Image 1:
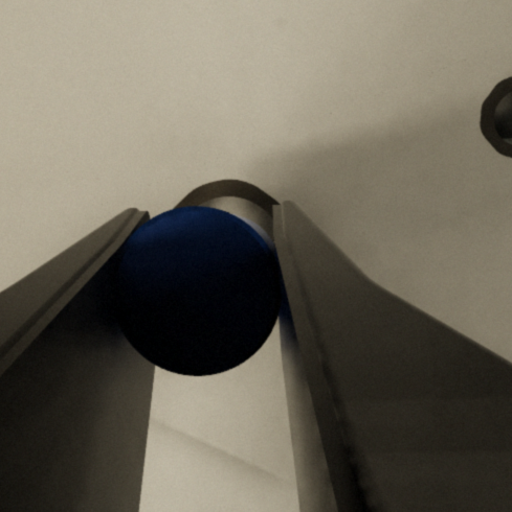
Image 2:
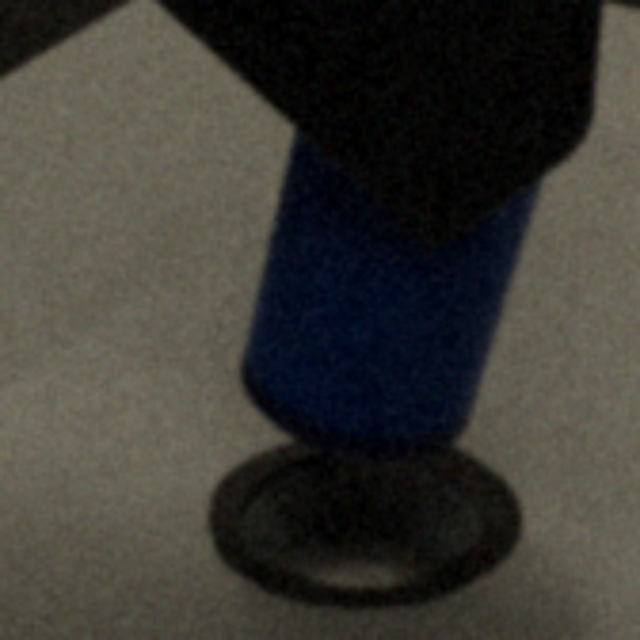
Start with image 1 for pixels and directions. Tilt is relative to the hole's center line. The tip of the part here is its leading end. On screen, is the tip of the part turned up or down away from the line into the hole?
down
